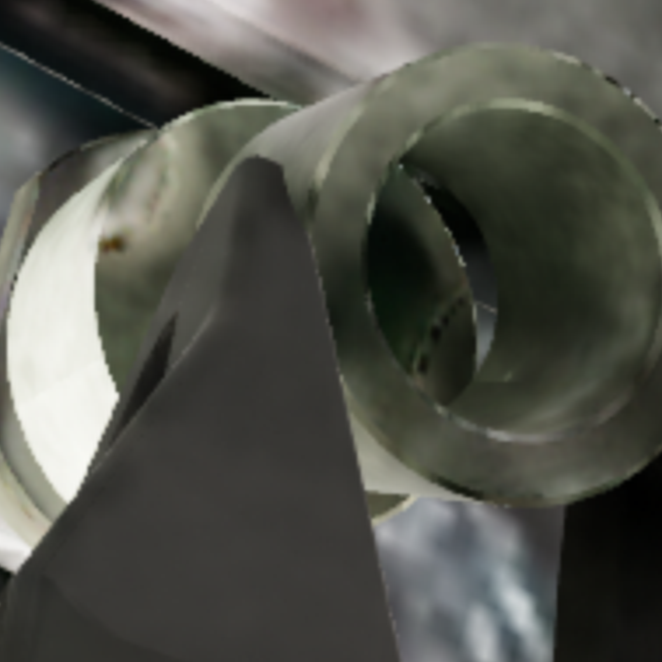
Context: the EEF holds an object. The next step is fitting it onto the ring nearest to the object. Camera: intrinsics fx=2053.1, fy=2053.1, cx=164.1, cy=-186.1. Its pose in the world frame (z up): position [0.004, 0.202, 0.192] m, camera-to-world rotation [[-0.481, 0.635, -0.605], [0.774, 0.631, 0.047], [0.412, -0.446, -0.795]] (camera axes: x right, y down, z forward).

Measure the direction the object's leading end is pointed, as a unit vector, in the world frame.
[-0.27, 0.02, -0.96]

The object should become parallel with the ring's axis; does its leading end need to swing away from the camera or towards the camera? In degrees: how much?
15° towards

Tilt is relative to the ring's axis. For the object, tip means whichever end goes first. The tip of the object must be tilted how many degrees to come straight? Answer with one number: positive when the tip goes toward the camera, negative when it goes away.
+15°

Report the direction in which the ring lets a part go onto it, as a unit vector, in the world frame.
[0.00, 0.00, -1.00]

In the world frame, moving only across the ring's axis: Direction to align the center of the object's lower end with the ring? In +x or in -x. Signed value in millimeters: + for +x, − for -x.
2.5

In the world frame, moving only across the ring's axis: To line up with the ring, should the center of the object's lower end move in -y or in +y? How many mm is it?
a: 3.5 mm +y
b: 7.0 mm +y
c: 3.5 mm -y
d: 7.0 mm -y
c

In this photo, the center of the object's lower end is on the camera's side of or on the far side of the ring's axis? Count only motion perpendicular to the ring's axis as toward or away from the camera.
Far side

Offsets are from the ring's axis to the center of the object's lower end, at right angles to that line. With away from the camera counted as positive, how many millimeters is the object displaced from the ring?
3.8 mm

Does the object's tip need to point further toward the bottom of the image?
Yes

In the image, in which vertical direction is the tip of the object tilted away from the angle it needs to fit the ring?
Up

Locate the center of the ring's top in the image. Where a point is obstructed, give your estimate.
[292, 307]

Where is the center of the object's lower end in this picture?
[370, 290]

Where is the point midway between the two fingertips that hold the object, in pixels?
[435, 274]

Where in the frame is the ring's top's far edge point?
[449, 222]

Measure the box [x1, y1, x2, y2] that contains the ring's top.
[88, 98, 482, 538]

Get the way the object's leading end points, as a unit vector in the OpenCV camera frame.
[-0.25, 0.27, 0.93]

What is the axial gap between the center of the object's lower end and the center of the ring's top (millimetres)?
6.9

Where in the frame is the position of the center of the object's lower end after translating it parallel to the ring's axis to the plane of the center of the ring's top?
[333, 310]
